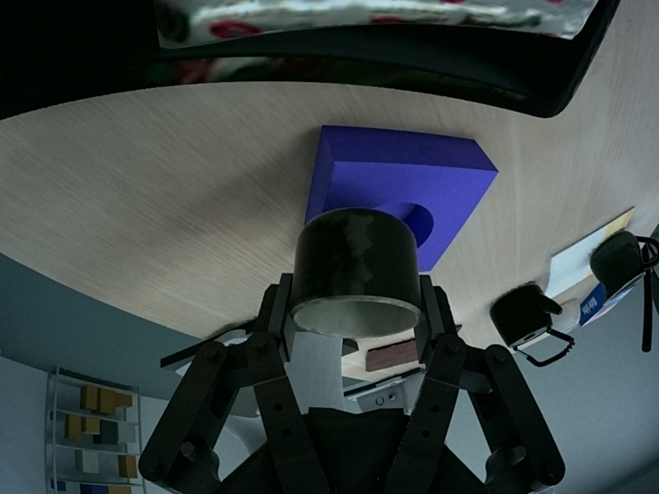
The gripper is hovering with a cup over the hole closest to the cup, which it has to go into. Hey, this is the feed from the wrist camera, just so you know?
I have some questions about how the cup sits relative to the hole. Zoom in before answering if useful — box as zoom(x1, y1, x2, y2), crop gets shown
zoom(140, 40, 510, 410)
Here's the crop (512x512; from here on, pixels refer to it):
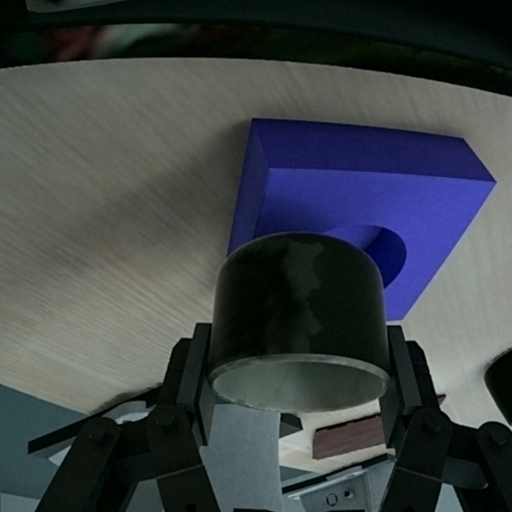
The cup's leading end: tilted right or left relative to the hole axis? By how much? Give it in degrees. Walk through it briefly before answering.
Leading end at x=299, y=272
30 mm back along its center line: x=299, y=350
If it were straight, that would be at x=321, y=345
The difference has a component of 23.1 px left
At about 3.09 px/mm, that's 23.1 / 3.09 = 7.5 mm
Its rear end leans asin(7.5 / 30) = 14° that way, so its leading end points right
Answer: right, 14°
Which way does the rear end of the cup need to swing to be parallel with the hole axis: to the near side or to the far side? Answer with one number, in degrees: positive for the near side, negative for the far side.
1
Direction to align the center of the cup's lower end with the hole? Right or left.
right
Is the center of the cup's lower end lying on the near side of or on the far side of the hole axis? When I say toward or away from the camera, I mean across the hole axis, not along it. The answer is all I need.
near side
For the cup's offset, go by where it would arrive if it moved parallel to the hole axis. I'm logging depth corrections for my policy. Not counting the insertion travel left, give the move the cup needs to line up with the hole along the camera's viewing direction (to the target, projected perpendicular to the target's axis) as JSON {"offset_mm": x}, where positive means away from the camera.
{"offset_mm": 31.6}
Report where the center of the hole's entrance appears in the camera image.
x=340, y=274
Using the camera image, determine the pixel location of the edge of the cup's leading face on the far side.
x=313, y=305
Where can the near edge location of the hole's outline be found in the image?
x=328, y=230
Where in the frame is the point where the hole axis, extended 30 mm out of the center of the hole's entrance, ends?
x=362, y=333
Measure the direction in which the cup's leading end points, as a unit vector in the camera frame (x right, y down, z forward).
[0.04, -0.86, 0.51]
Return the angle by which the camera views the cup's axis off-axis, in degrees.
58°
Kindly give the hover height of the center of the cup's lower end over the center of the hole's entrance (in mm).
14.5 mm
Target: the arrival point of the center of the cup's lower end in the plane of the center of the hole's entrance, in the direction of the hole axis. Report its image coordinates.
x=289, y=242
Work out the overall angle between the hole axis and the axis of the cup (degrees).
14°
